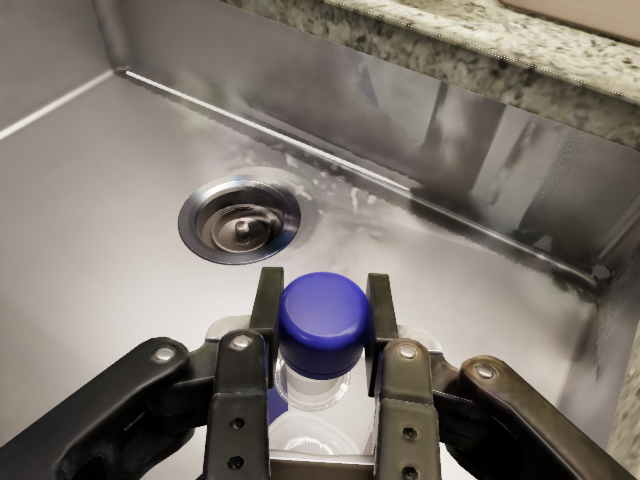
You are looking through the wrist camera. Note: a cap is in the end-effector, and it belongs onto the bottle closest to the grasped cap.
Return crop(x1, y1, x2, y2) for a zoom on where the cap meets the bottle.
crop(230, 290, 370, 430)
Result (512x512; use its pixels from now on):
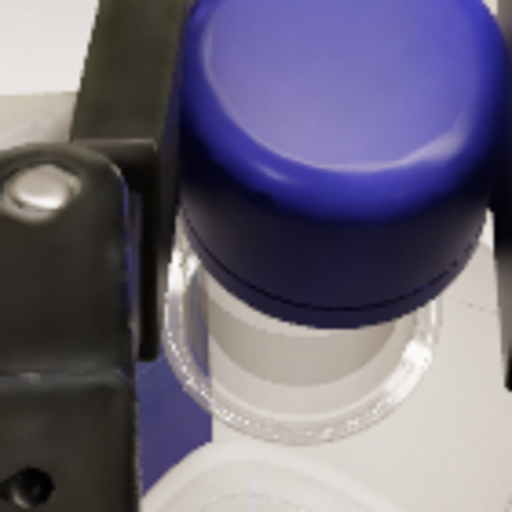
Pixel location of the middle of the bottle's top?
[305, 213]
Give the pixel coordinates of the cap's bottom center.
[332, 185]
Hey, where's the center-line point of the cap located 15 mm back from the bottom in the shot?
[340, 97]
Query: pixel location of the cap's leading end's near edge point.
[325, 331]
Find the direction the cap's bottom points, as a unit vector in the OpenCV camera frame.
[-0.05, 0.68, 0.73]
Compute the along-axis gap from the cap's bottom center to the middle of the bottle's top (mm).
6.6
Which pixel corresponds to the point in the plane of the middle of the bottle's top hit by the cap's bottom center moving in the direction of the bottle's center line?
[330, 217]
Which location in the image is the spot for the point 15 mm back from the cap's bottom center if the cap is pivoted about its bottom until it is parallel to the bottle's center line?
[337, 106]
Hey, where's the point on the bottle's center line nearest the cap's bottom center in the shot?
[307, 181]
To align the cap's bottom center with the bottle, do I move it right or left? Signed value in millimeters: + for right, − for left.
-2.4
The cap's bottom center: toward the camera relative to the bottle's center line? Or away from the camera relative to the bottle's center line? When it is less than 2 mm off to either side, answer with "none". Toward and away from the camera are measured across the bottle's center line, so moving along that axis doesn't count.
none
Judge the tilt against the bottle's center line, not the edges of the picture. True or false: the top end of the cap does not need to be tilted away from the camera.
True
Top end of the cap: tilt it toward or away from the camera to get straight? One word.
toward
